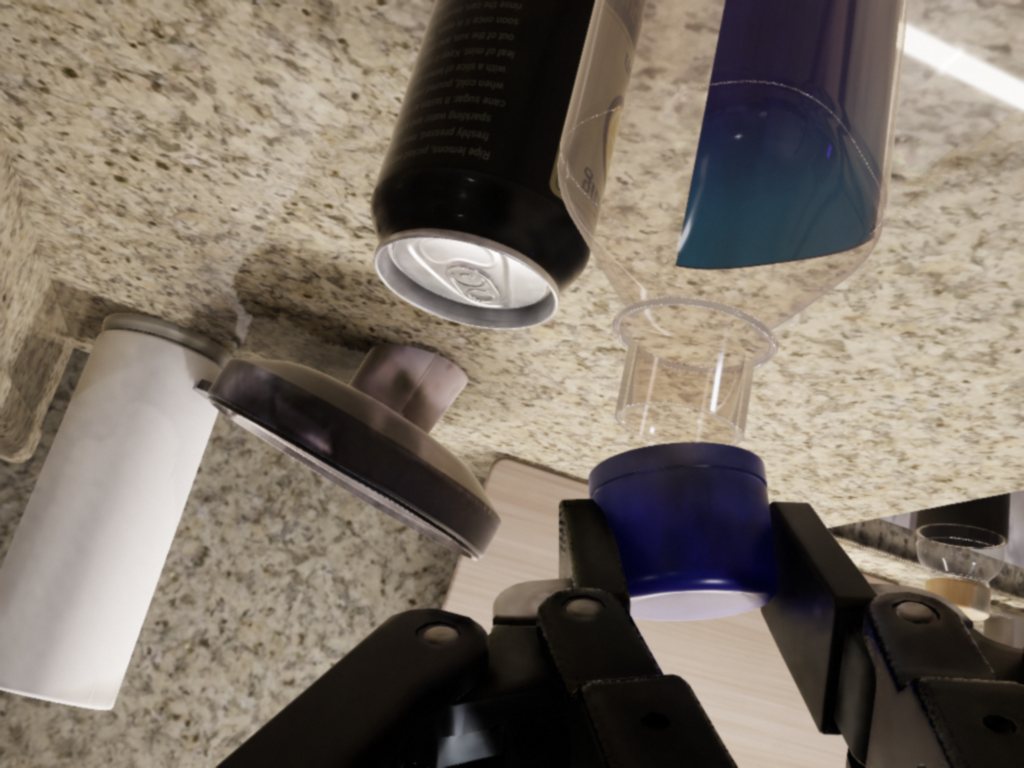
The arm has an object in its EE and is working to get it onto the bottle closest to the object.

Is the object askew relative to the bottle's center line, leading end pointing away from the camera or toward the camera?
Away
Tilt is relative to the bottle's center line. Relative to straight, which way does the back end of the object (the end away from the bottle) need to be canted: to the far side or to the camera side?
Far side
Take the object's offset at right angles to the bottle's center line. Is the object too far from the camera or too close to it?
Too close to the camera, by 14 mm.
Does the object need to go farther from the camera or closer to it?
Farther from the camera, by 14 mm.
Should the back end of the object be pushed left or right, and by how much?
Left, 14°
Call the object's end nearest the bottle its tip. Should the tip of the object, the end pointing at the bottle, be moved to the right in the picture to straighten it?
Yes
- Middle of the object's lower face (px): x=675, y=473
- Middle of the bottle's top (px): x=678, y=426
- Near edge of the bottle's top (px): x=682, y=403
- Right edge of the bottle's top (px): x=744, y=438
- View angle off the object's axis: 71 degrees
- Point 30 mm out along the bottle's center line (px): x=651, y=577
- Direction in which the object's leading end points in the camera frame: [-0.02, -0.91, 0.42]
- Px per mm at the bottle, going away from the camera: 1.7
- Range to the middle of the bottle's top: 18.9 cm
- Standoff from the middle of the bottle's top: 1.4 cm
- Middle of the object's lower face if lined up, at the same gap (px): x=666, y=493
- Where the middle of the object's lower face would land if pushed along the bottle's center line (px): x=687, y=401
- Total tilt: 15 degrees
